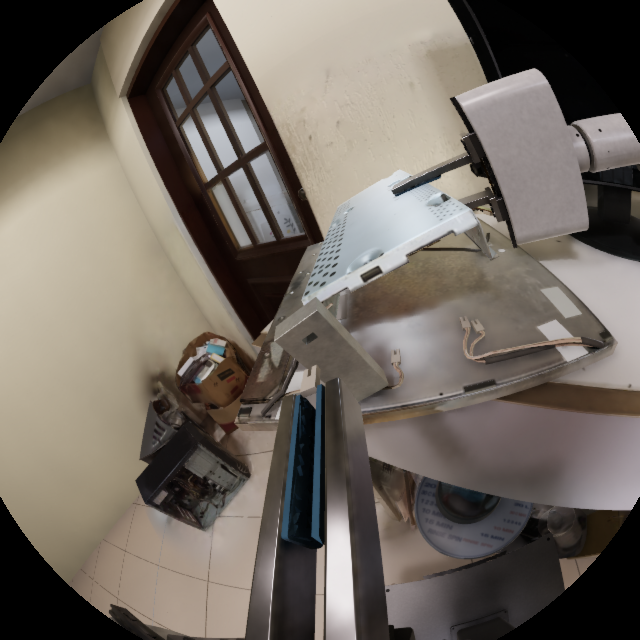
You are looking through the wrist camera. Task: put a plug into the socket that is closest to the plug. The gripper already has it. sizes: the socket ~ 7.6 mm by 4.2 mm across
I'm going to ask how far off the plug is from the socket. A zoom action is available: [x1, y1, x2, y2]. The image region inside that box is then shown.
[260, 290, 400, 430]
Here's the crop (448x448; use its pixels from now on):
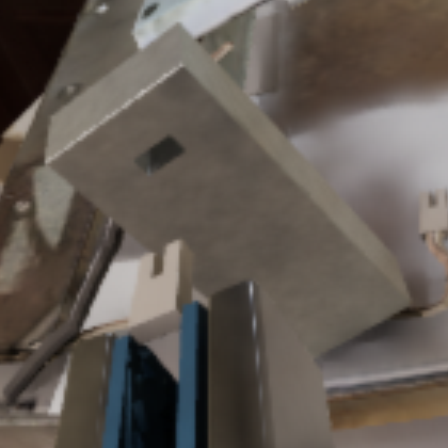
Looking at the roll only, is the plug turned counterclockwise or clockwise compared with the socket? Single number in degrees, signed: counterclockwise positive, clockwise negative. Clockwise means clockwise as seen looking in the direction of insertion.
-7
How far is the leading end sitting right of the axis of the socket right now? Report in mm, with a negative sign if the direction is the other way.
0
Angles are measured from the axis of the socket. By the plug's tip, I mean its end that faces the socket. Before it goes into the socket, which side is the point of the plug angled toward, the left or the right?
It's angled toward the right.
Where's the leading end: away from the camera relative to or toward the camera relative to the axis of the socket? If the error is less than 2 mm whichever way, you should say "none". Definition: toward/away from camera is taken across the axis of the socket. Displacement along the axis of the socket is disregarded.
Toward
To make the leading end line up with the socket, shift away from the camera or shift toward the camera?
Away
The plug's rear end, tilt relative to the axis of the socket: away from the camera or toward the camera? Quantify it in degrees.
Toward, 7°
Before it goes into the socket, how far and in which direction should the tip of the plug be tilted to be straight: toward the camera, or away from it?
7° toward the camera
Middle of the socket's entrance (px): (159, 155)
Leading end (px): (166, 256)
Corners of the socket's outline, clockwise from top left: (132, 160), (169, 134), (186, 150), (149, 175)
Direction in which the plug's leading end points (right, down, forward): [0.05, -0.44, 0.90]
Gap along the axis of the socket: 28 mm
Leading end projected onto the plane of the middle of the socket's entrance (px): (159, 127)
